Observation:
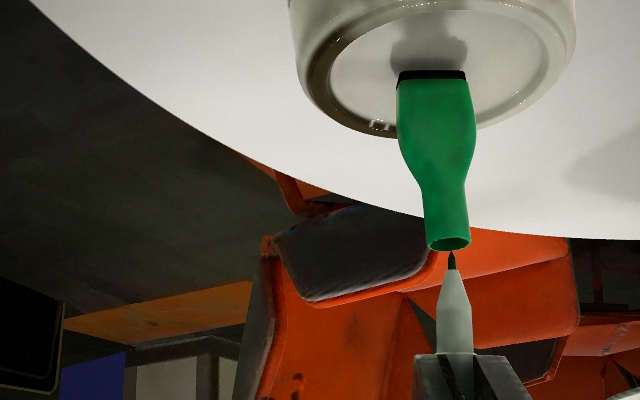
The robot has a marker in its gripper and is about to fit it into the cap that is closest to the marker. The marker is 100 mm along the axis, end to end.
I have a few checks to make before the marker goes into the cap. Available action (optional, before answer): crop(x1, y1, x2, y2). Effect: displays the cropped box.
crop(370, 200, 540, 370)
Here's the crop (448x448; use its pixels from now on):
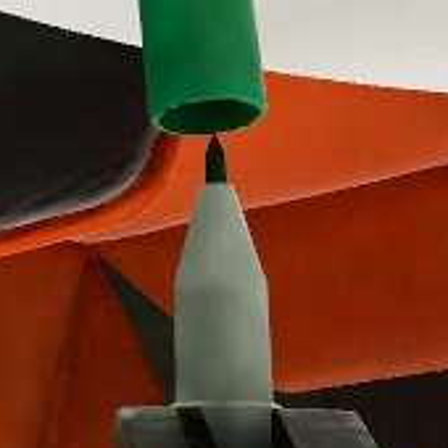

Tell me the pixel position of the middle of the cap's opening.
(208, 117)

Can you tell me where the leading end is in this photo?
(214, 131)

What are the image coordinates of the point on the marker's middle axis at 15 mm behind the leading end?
(220, 295)

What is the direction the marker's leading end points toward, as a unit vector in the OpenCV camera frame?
[0.01, -0.97, 0.24]

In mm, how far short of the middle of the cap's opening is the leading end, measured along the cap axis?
1.4 mm

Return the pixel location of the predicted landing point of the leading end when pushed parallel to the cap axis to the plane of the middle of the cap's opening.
(212, 116)

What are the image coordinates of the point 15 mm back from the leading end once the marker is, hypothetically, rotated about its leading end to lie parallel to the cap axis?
(232, 290)

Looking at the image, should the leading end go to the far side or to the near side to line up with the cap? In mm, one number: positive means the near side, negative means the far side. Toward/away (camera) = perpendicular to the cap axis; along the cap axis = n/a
-0.1

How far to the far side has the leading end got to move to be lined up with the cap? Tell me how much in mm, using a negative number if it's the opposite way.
0.1

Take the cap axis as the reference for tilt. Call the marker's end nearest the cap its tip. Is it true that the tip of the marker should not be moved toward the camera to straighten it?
Yes

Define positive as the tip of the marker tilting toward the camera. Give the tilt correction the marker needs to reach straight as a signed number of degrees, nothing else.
-9

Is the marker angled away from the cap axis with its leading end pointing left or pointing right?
Right
